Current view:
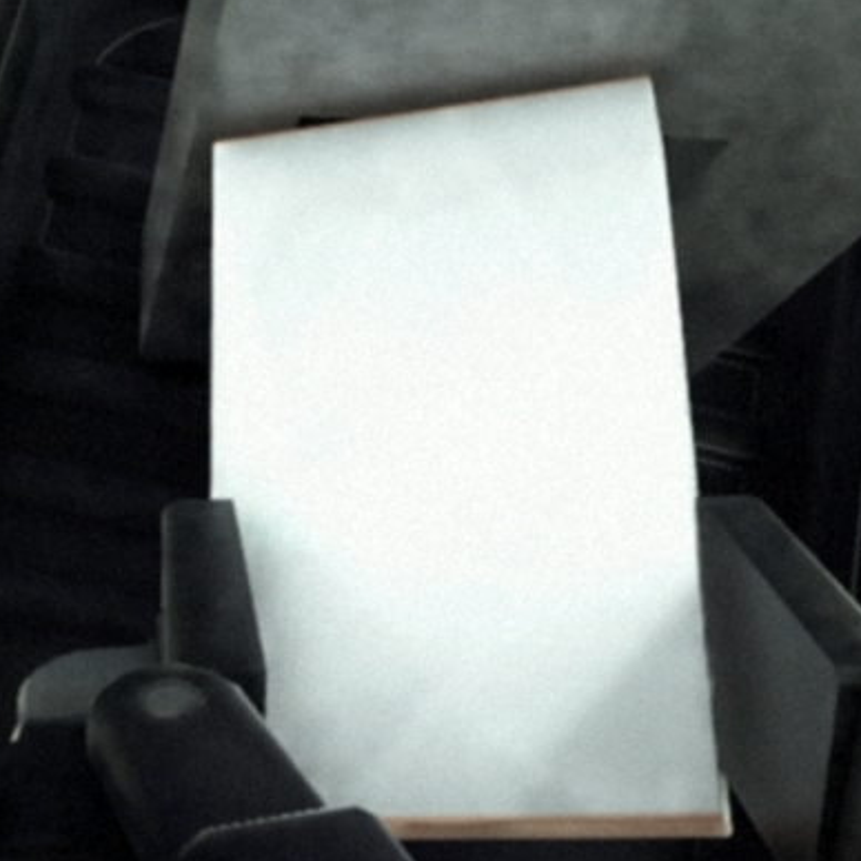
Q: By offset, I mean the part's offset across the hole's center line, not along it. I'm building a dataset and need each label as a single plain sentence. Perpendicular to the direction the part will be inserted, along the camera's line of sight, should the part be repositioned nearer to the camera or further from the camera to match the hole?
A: It should be repositioned further from the camera.
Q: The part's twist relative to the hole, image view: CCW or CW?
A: CCW
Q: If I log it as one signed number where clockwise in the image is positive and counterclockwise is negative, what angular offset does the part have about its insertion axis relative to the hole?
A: -25°
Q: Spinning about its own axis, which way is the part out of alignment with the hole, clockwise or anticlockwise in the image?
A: It's out anticlockwise.
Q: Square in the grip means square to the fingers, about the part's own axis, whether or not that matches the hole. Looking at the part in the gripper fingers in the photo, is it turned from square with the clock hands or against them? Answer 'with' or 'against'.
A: against
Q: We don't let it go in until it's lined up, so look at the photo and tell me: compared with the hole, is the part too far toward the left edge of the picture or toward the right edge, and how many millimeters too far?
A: Toward the left edge, 6.2 mm
